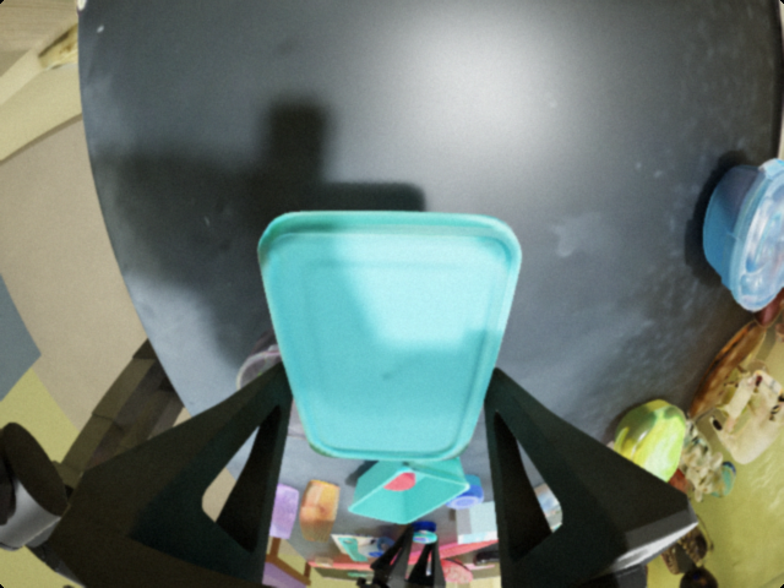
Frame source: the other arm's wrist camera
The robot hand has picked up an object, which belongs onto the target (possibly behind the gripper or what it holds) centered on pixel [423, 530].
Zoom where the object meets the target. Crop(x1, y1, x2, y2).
crop(370, 458, 500, 588)
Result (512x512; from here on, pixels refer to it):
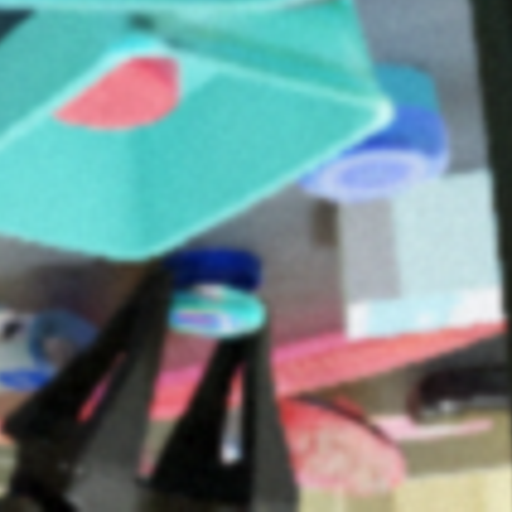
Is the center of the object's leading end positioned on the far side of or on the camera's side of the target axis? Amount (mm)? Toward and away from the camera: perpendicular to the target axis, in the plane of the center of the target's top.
Can't tell exactly from this view: somewhere between 10.0 mm to the camera's side and 13.0 mm to the far side. A closer look or another angle would help.
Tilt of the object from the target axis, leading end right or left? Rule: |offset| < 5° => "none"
right
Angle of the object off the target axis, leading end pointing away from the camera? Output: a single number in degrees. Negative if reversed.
3
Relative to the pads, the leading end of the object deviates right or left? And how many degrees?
Can't tell exactly from this view: probably between 20° left and 42° right. I'd look again from closer, or from another side.
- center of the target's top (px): (211, 284)
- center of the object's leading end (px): (209, 303)
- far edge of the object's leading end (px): (209, 321)
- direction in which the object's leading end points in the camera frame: [0.18, -0.47, 0.86]
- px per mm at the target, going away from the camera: 0.9
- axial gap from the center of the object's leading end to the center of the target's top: 7.1 mm
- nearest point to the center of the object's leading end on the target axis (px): (212, 302)
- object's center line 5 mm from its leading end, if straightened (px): (209, 317)
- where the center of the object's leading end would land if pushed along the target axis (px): (208, 285)
